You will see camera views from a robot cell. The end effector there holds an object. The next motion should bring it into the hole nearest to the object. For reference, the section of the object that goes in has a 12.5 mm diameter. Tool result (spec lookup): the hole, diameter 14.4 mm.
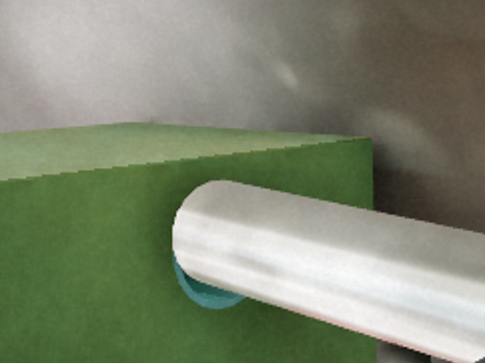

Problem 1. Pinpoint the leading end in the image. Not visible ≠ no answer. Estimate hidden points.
[210, 229]
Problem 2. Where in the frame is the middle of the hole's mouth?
[223, 244]
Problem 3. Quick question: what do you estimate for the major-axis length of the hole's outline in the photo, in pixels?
114
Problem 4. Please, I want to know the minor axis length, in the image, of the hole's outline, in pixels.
85
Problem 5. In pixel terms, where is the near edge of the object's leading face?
[166, 222]
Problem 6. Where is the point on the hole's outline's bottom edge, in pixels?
[214, 301]
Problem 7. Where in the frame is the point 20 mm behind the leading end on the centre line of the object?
[314, 257]
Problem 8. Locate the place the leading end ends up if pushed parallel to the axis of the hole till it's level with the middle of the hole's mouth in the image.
[190, 227]
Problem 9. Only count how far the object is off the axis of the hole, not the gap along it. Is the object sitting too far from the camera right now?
No
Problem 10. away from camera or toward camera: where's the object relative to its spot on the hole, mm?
toward camera, 6 mm
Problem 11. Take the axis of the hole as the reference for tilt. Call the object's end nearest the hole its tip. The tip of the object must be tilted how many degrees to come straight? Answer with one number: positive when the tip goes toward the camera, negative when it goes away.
+6°
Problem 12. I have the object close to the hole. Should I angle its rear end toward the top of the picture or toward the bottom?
Top
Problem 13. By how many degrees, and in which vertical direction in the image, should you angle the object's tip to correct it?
4° down
